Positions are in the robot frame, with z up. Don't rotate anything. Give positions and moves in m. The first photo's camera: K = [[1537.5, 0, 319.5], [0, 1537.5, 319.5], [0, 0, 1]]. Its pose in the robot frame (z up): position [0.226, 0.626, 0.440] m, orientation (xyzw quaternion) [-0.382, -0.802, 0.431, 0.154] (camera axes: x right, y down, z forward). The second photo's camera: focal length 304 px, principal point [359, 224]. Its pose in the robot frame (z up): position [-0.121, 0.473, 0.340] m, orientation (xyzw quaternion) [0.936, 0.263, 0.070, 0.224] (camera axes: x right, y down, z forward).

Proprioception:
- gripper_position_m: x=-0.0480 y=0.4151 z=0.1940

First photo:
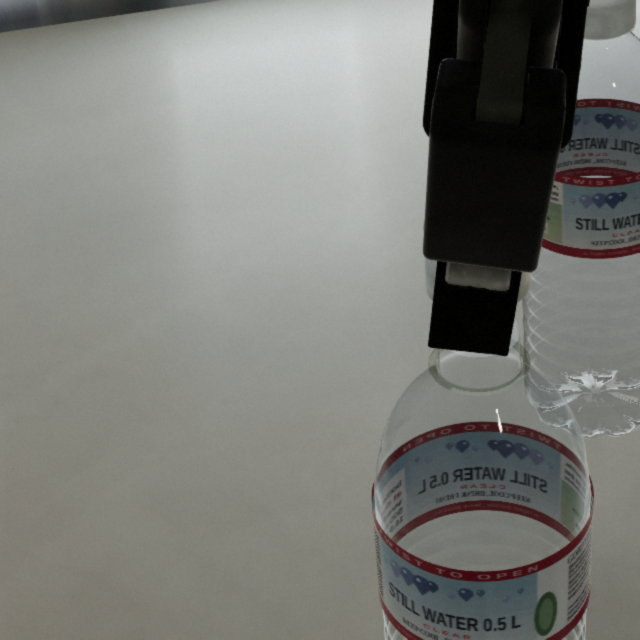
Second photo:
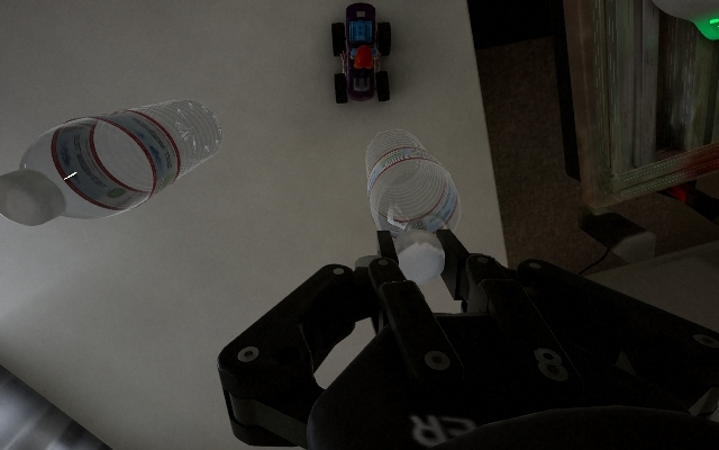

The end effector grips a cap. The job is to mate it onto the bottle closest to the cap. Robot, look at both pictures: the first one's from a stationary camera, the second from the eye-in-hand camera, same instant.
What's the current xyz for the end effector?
x=-0.0480 y=0.4151 z=0.1940

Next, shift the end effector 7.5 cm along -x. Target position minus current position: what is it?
x=-0.0750 y=0.0000 z=0.0000
